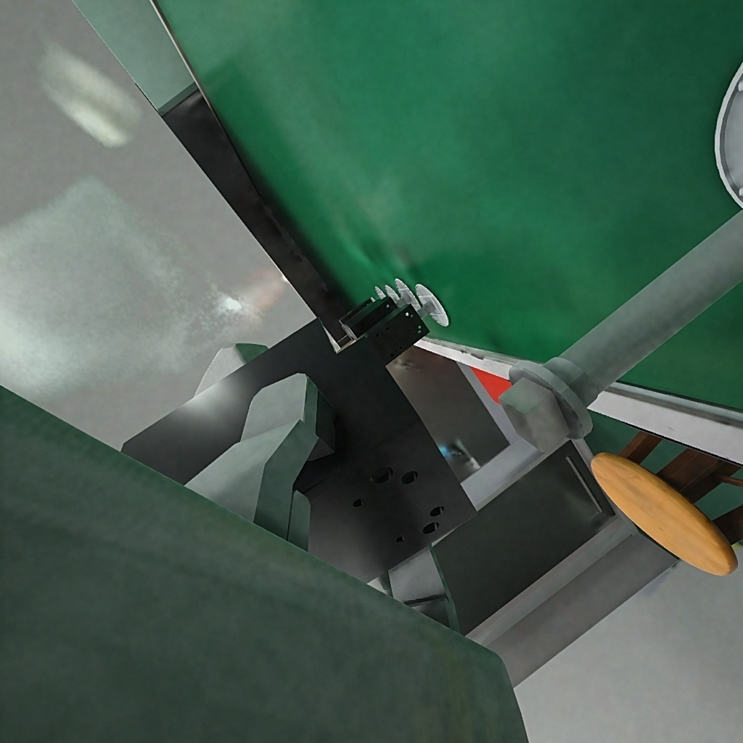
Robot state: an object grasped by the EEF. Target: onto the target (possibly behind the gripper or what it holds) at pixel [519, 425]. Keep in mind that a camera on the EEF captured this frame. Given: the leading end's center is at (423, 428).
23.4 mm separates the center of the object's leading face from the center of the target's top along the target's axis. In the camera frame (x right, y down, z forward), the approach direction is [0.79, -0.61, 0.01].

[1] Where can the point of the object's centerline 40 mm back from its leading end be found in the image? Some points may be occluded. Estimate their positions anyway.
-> (326, 489)
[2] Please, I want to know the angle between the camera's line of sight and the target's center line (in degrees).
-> 76 deg
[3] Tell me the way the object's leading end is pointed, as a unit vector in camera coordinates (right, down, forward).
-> [0.84, -0.54, -0.02]
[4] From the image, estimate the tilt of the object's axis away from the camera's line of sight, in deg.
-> 89 deg
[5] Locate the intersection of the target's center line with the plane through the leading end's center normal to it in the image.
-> (458, 472)
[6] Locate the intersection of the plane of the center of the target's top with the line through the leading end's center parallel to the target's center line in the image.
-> (477, 386)
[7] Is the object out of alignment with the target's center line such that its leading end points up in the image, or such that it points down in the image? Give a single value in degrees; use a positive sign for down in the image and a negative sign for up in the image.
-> 5
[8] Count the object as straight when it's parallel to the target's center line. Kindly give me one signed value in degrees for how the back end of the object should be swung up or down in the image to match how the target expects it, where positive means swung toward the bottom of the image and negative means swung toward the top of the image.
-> +5°
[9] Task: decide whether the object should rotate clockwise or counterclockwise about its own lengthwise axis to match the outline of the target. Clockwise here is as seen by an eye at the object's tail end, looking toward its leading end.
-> Counterclockwise
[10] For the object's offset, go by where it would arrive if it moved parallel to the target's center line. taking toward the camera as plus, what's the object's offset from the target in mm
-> -8.2 mm
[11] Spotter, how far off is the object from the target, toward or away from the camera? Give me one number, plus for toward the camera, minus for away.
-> -8.2 mm
